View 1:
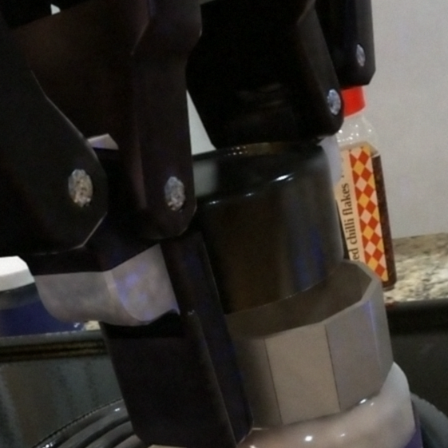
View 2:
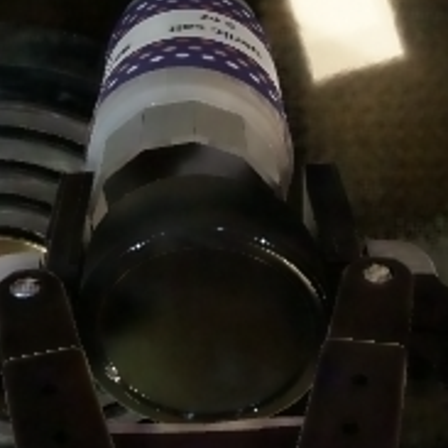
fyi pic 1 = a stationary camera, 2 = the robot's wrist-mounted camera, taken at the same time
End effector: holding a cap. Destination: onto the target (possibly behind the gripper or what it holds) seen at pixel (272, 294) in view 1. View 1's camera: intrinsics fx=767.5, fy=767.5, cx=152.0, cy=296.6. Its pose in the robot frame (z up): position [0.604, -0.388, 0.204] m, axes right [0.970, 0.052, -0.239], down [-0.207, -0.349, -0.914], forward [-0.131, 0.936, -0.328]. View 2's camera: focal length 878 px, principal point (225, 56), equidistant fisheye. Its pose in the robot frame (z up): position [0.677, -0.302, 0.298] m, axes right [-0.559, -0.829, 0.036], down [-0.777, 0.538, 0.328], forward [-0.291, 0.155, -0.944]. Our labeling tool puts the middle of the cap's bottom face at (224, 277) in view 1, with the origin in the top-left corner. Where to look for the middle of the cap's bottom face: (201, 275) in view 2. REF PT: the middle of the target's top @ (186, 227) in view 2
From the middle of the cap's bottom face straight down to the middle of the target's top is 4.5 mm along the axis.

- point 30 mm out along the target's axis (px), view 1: (240, 137)
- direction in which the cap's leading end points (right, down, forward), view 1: [0.23, 0.91, 0.34]
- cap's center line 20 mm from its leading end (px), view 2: (203, 336)
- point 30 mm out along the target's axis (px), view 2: (186, 320)
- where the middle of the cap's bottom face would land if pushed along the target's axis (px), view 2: (200, 262)
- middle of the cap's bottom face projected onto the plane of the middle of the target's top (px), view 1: (229, 298)
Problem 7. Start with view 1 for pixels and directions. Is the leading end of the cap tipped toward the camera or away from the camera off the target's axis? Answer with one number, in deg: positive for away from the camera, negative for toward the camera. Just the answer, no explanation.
1
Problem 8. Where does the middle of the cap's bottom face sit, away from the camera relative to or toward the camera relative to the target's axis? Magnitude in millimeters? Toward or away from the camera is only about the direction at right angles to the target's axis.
away, 2 mm
